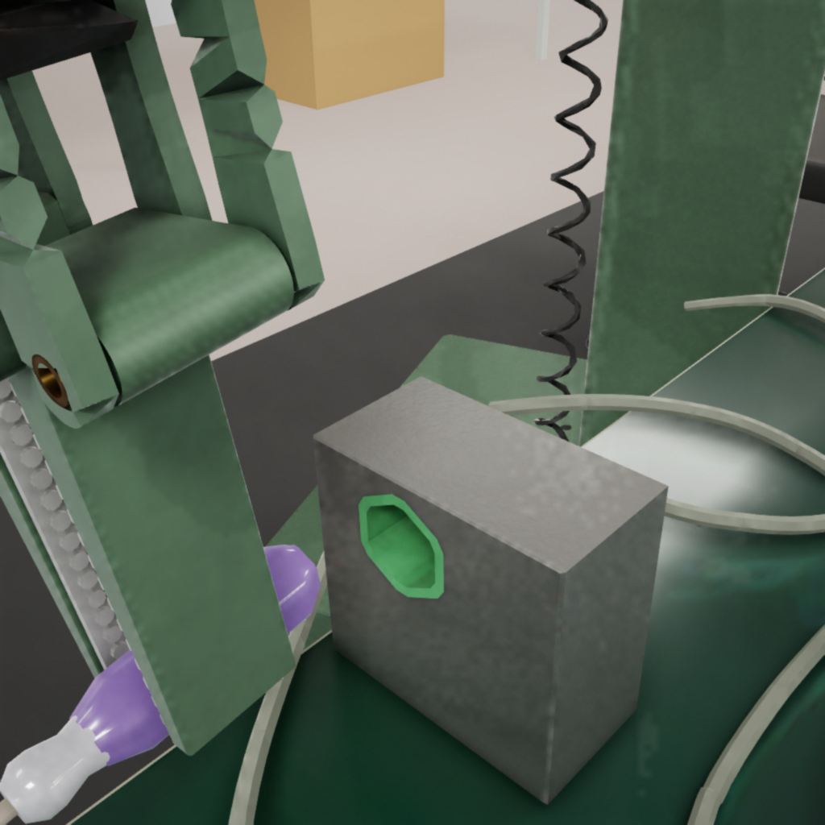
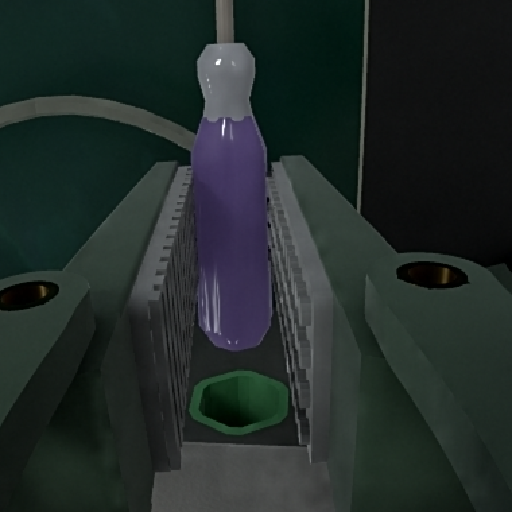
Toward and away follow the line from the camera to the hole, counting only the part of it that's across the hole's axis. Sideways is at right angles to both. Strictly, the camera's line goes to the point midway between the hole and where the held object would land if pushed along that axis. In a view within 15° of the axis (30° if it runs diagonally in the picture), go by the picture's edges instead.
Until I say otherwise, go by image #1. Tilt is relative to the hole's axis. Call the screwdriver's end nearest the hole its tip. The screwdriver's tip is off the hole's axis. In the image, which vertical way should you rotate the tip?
Down
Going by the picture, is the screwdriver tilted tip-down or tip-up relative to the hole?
tip-up
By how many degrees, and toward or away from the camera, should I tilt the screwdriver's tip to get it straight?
4.4 degrees, away from the camera.
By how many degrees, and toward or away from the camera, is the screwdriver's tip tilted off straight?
4.4 degrees, toward the camera.
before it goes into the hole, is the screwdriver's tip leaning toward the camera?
yes
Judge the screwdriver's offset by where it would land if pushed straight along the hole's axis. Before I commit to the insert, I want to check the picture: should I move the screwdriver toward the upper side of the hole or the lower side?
Move it toward the lower side in the picture.
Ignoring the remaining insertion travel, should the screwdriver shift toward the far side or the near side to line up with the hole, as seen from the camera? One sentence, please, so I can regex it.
It should shift toward the far side.
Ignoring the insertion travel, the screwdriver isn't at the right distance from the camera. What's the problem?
It's too close to the camera.
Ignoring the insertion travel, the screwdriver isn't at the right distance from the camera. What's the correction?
Move it farther from the camera.
